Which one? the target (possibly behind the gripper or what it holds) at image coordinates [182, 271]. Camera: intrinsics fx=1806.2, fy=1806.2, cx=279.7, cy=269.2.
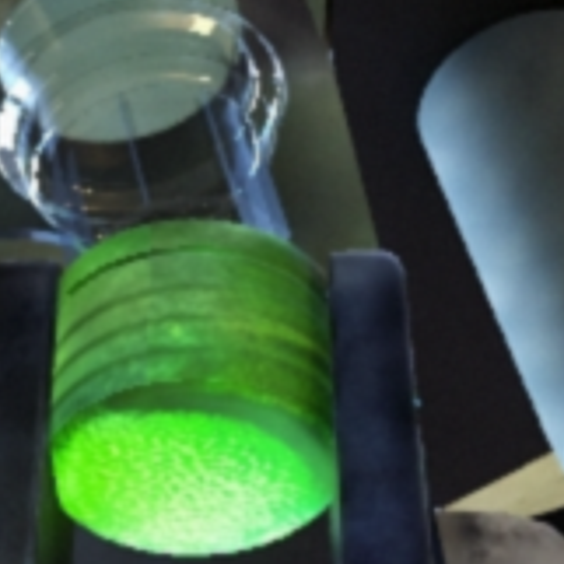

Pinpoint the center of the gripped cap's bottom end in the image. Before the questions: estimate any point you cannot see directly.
(194, 314)
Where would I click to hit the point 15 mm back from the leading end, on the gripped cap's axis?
(194, 452)
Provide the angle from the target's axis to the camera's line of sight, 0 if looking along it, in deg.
50°
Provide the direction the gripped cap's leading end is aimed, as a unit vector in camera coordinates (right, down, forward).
[-0.03, -0.75, 0.66]
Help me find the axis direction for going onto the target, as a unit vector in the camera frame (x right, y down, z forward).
[-0.24, -0.73, 0.64]
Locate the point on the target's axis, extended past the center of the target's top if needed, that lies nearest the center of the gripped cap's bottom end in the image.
(194, 313)
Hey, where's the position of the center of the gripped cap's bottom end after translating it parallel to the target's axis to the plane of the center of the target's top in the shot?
(182, 272)
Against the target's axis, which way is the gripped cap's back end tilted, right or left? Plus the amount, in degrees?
left, 12°
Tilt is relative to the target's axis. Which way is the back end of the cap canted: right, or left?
It's canted left.
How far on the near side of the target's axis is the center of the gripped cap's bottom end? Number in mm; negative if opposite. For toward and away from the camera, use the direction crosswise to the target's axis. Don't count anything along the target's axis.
-0.3
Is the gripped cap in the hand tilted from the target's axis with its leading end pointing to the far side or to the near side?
far side
